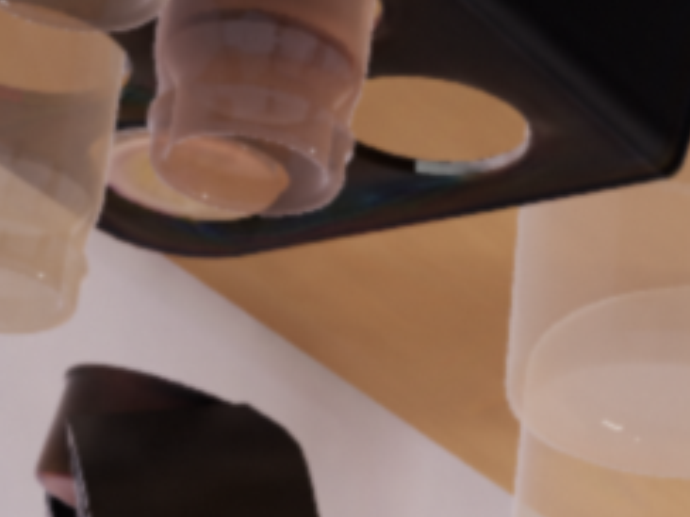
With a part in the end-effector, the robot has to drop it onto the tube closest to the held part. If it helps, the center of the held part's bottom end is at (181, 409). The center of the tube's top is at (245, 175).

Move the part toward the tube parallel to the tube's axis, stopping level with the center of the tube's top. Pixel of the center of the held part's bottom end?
(215, 164)
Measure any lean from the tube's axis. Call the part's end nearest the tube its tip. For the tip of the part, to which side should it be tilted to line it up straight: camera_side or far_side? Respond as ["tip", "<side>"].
["tip", "far_side"]
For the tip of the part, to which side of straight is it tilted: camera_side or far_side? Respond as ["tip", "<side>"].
["tip", "camera_side"]
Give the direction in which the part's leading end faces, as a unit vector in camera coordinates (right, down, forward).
[0.28, -0.94, 0.21]
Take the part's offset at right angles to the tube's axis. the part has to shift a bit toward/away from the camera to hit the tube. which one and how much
away, 1.8 mm
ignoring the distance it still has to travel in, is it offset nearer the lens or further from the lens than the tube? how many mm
nearer the lens, 1.8 mm
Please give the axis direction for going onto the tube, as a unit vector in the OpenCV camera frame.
[0.06, -0.94, 0.34]
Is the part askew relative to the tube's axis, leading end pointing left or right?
Right
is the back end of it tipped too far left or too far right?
left
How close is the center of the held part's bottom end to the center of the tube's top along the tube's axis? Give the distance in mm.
35.7 mm
